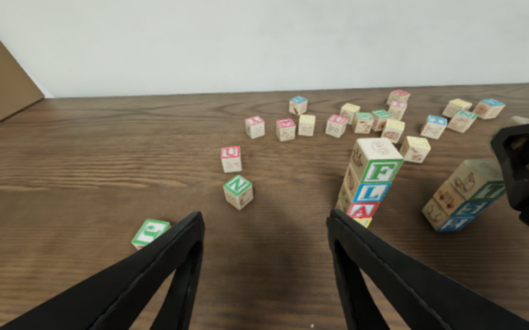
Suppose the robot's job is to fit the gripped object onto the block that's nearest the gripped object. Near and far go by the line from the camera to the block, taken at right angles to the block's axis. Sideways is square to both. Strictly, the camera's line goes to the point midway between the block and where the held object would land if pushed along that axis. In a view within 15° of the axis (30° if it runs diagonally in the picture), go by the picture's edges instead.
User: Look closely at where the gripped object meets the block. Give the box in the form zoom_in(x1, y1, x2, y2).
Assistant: zoom_in(419, 130, 529, 240)
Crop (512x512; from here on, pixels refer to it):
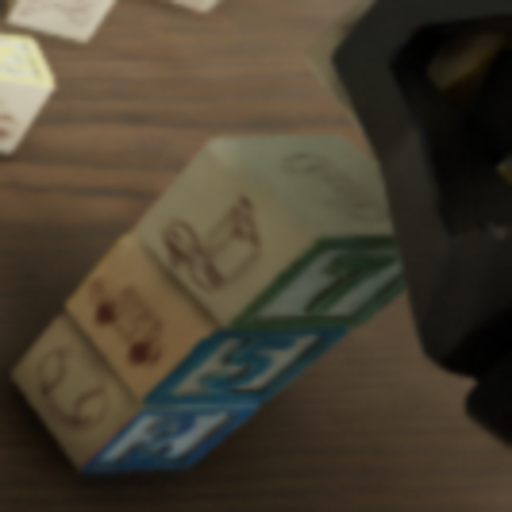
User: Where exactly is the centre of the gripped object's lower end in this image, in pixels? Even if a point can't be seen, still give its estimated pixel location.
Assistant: (418, 124)
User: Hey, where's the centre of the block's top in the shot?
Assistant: (333, 181)
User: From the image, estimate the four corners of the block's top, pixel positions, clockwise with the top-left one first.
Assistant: (208, 135), (341, 131), (474, 232), (324, 237)
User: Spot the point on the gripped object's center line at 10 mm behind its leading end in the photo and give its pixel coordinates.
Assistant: (469, 84)
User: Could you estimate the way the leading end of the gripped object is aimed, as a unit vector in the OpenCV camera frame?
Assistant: [-0.09, 0.71, 0.70]
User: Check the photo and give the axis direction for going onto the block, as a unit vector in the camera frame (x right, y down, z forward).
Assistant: [0.03, 0.74, 0.67]
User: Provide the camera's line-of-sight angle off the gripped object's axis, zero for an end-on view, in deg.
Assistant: 68.9°
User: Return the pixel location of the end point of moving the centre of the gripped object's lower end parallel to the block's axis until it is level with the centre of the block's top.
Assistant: (342, 198)
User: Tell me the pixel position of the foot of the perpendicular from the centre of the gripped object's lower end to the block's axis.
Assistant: (407, 107)
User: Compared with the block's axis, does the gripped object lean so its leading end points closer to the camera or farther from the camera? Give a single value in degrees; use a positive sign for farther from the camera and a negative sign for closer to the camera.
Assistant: -4.5
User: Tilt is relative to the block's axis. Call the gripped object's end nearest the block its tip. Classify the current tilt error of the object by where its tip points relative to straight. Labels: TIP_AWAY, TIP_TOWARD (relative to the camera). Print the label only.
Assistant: TIP_TOWARD
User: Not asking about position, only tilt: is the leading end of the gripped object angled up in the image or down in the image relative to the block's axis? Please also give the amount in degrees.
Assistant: up, 5.6°
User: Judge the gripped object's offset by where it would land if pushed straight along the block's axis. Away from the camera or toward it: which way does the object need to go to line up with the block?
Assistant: away
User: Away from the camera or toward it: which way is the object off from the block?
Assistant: toward
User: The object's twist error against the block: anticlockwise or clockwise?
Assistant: The twist error is clockwise.
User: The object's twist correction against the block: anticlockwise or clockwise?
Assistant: The twist correction is anticlockwise.
